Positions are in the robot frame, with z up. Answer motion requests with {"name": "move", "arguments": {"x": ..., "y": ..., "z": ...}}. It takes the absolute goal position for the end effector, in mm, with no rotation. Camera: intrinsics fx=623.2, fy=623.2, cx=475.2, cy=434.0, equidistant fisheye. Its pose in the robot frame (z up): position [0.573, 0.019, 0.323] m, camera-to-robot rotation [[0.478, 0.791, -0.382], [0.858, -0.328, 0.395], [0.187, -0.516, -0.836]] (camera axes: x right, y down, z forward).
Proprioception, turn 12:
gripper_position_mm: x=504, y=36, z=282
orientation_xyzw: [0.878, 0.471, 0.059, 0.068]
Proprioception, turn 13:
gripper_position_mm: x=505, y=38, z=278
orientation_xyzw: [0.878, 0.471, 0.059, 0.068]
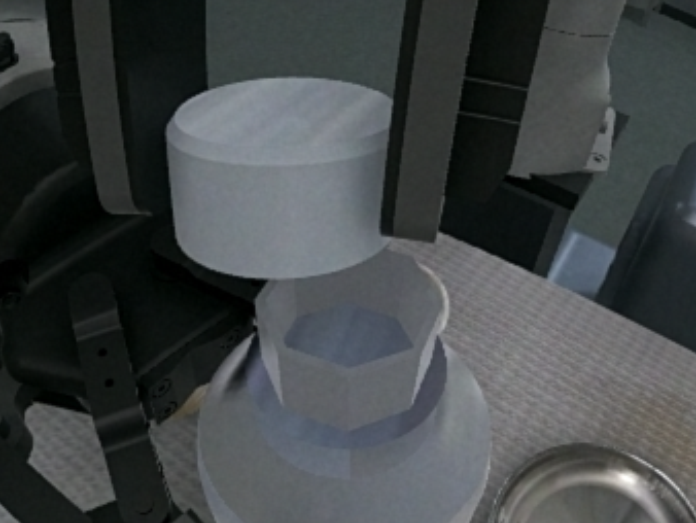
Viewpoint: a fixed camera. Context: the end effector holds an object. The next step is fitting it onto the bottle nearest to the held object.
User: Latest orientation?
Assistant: [0.878, 0.471, 0.059, 0.068]
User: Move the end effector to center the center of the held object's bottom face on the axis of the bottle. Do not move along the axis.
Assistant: {"name": "move", "arguments": {"x": 518, "y": 43, "z": 278}}
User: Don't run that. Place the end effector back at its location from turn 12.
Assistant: {"name": "move", "arguments": {"x": 504, "y": 36, "z": 282}}
